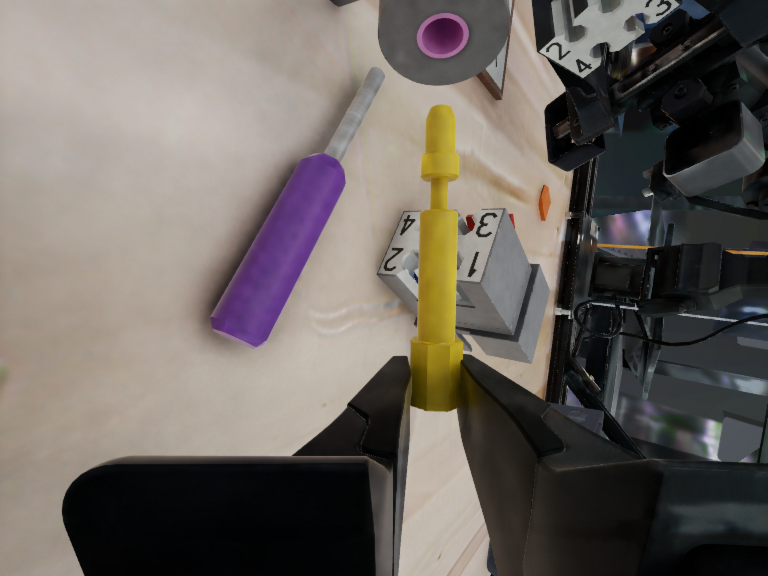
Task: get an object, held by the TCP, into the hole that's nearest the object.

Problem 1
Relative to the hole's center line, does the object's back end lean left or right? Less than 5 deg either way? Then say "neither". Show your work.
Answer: Leading end at [441, 107]
50 mm back along its center line: [436, 308]
If it were straight, that would be at [441, 302]
The difference has a component of 5.3 px left
At about 4.32 px/mm, that's 5.3 / 4.32 = 1.2 mm
Its back end leans asin(1.2 / 50) = 1° that way, so its leading end points right
Answer: neither

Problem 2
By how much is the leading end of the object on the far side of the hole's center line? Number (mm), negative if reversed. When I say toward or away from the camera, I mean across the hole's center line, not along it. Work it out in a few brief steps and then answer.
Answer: Leading end at [441, 107], hole at [442, 37]
Gap along the axis ≈ 20.6 mm
Pushed straight in, it lands at [440, 42]
Its miss has a component of 5.6 px away from the camera
Scale that way ≈ 3.33 px/mm
Offset = 5.6 / 3.33 = 1.7 mm
Answer: 1.7

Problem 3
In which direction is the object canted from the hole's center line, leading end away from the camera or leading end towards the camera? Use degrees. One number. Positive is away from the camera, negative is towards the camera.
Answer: -20

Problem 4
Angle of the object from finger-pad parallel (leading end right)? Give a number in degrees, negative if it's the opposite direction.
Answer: 0
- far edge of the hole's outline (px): [442, 54]
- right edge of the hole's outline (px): [463, 35]
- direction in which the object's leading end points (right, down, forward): [0.01, -1.00, -0.05]
